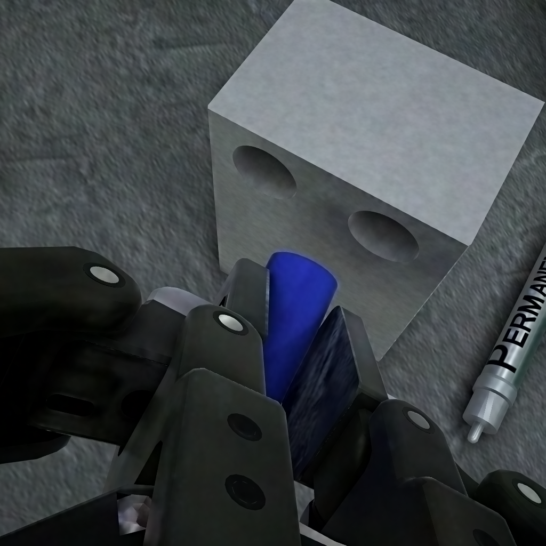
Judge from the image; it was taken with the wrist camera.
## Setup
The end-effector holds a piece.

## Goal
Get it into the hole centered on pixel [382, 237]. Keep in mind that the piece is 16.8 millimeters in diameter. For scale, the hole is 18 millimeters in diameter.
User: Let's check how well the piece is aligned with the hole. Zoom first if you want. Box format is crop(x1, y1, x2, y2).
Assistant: crop(200, 90, 460, 350)
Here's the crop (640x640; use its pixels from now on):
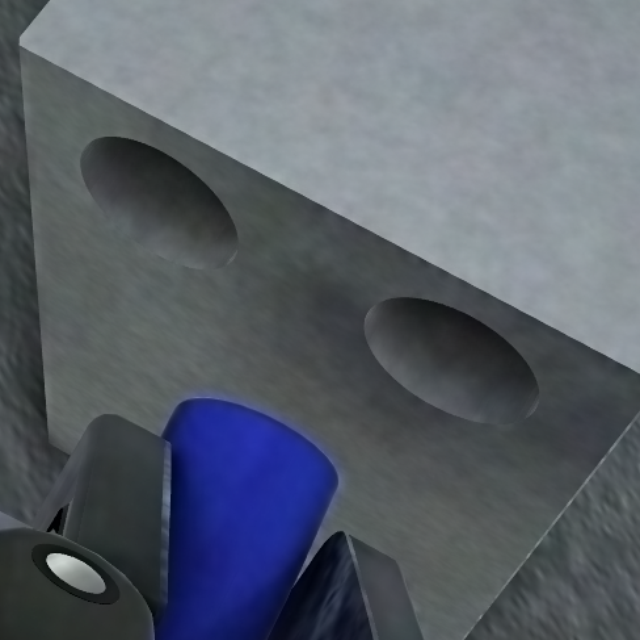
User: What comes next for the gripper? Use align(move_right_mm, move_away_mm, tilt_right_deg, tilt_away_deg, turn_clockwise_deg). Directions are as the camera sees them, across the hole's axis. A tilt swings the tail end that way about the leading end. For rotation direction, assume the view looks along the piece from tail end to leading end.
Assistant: align(11.2, -2.6, -6, -4, 0)
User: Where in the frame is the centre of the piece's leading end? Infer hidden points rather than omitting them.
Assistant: [258, 442]
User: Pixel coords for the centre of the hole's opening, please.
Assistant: [449, 362]
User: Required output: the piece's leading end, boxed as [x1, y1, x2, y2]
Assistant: [177, 393, 341, 488]
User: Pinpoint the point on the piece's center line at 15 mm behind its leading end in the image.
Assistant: [188, 585]
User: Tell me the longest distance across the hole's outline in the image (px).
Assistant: 193 px
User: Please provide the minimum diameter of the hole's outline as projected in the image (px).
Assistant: 96 px
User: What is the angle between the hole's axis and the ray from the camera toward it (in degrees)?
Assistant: 60°
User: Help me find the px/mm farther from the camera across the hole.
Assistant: 5.4
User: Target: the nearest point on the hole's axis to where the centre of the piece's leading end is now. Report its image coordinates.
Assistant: [370, 497]
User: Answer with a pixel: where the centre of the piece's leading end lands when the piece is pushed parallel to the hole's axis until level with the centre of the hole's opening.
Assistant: [340, 313]
